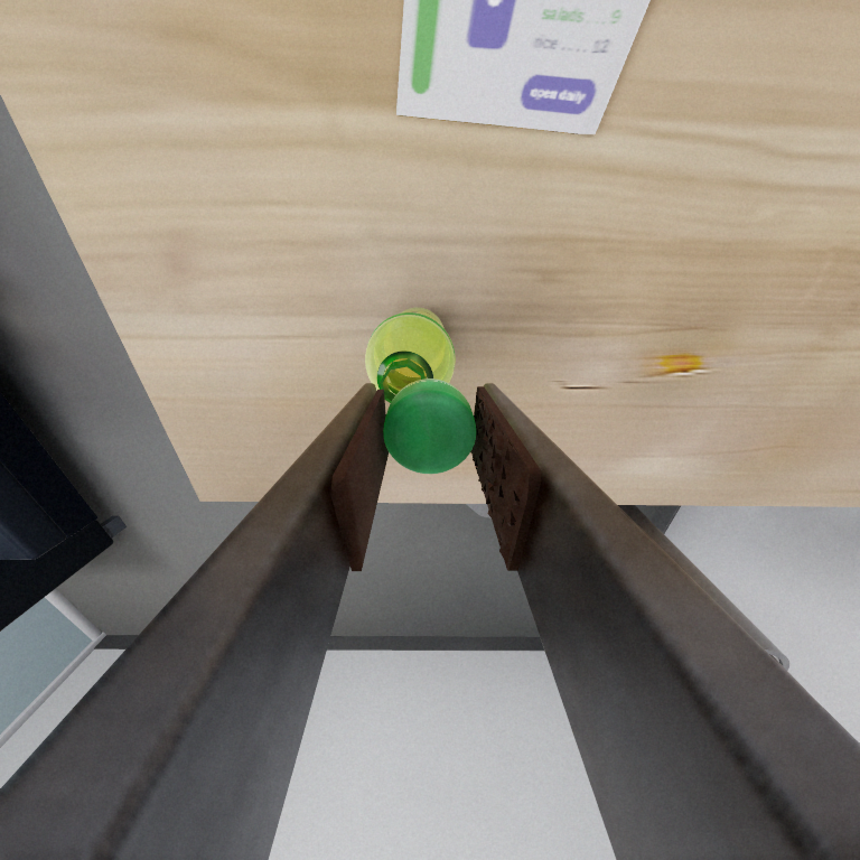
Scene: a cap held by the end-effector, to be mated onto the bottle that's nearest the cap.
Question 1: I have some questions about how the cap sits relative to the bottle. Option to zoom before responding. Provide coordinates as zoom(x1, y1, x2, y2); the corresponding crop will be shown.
zoom(350, 320, 530, 500)
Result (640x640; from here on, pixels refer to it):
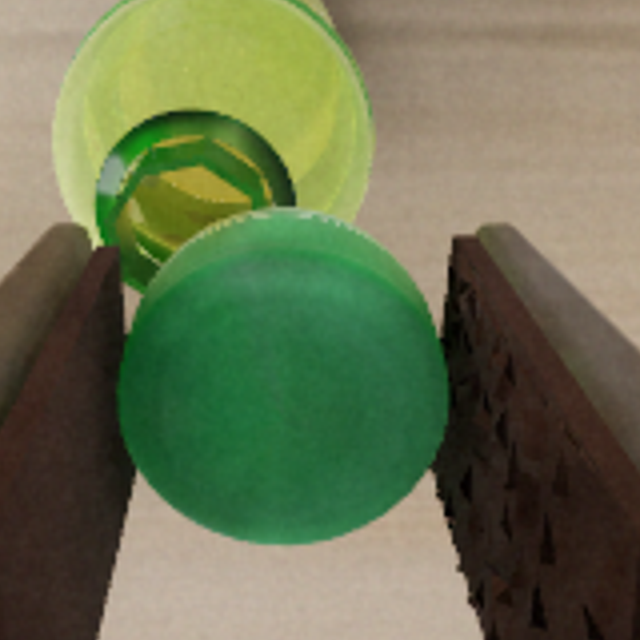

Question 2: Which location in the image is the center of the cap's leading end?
(282, 347)

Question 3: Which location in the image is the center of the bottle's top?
(188, 238)

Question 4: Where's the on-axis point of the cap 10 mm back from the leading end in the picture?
(283, 390)

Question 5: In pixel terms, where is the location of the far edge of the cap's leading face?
(260, 469)

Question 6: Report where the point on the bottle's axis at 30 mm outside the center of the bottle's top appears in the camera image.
(165, 316)

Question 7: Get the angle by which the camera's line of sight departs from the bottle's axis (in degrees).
18

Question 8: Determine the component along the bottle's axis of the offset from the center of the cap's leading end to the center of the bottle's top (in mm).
45.4

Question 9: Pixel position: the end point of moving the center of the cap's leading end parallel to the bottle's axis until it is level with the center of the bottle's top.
(282, 219)

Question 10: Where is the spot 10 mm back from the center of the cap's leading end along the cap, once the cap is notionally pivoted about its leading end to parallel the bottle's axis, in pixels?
(282, 392)

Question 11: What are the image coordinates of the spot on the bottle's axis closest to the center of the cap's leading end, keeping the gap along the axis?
(149, 373)

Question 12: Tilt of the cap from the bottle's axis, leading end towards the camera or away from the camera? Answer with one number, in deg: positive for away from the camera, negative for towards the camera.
1

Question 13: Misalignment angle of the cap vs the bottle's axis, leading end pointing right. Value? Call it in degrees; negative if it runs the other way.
0

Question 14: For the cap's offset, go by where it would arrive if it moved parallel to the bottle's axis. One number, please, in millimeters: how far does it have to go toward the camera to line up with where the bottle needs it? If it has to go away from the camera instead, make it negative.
-5.2 mm

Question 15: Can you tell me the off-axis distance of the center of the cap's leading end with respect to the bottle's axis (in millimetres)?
14.0
